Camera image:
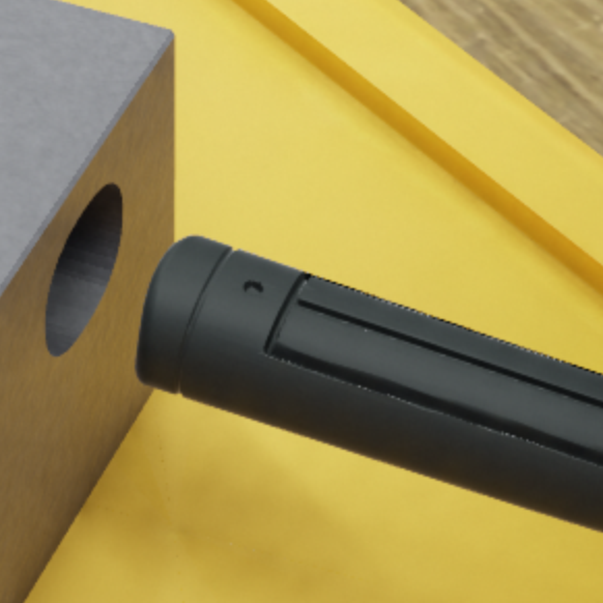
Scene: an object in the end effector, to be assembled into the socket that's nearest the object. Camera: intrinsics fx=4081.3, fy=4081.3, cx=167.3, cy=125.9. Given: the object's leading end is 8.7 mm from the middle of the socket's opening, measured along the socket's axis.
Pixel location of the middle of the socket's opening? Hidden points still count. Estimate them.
[84, 269]

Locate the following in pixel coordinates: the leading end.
[152, 302]

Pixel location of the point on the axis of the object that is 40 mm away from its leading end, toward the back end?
[499, 420]

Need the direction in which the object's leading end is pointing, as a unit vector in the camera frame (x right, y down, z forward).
[-0.93, -0.31, 0.21]

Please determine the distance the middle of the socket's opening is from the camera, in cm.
44.9 cm

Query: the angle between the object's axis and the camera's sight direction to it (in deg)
79°

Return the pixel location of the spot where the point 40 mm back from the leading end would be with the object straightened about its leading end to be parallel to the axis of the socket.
[499, 400]

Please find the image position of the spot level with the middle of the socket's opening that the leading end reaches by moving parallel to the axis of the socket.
[79, 282]

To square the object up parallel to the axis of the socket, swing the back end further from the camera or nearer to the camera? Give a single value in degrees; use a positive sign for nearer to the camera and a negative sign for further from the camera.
6
